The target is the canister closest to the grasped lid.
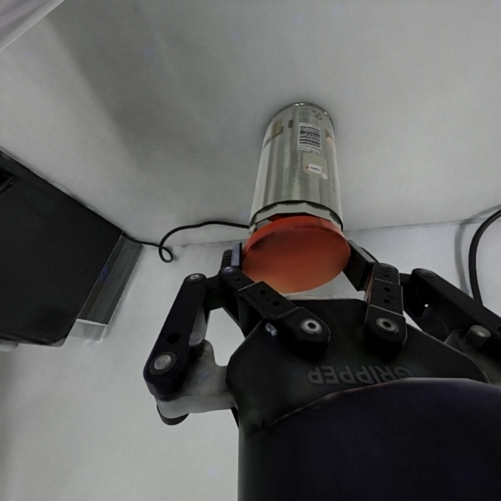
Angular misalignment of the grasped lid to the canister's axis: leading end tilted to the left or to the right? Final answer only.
left

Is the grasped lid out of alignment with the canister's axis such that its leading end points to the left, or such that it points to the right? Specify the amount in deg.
left, 12°

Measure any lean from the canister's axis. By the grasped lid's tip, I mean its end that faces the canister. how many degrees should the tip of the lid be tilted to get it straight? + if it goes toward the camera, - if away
+11°

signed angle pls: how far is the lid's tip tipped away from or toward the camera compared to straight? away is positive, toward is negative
+11°
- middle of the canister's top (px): (293, 240)
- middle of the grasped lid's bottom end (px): (292, 255)
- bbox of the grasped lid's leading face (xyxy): [241, 215, 344, 283]
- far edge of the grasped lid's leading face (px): (292, 282)
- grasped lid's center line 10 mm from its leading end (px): (294, 266)
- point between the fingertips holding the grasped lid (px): (287, 247)
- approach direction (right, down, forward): [0.14, -0.87, 0.48]
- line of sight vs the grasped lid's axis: 51°
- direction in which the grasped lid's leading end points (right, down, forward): [-0.03, -0.75, 0.66]
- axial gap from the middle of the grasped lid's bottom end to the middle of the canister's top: 13.6 mm
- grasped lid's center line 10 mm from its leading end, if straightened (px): (291, 267)
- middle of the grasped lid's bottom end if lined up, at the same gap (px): (292, 256)
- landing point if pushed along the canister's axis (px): (292, 240)
